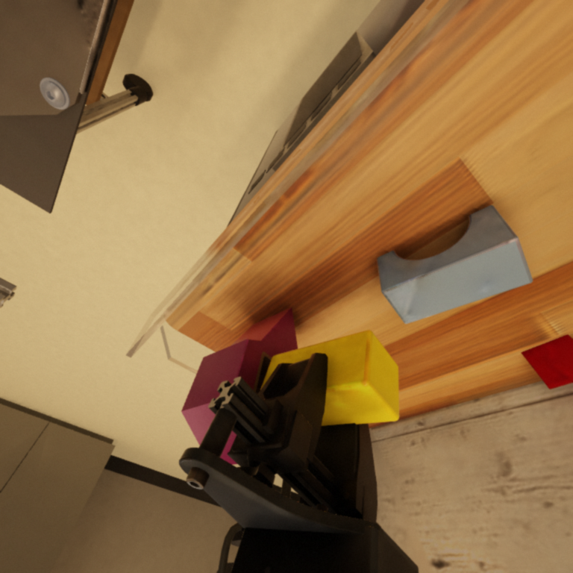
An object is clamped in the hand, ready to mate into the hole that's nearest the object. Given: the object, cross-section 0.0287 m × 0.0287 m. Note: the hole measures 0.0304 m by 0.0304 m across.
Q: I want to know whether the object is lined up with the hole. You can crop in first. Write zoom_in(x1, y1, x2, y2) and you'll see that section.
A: zoom_in(200, 290, 440, 530)
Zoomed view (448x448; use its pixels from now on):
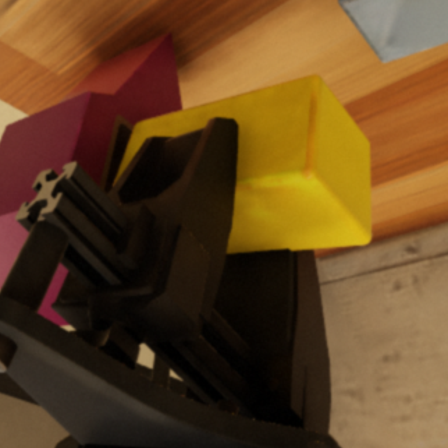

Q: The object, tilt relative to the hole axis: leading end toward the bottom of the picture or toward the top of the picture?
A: Up

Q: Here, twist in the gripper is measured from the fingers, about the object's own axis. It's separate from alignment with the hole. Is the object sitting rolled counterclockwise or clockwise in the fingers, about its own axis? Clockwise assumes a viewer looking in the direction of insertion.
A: Counterclockwise

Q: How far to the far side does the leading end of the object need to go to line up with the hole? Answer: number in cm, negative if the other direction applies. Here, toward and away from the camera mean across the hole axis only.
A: -0.01

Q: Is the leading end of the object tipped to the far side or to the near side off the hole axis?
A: Far side

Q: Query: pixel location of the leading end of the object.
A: (149, 189)

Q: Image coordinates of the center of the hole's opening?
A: (143, 192)

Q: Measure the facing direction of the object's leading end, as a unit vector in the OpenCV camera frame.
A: [-0.76, 0.33, 0.56]

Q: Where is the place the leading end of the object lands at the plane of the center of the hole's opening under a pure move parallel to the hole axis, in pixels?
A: (143, 191)

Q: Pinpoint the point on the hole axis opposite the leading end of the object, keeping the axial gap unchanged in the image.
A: (149, 190)
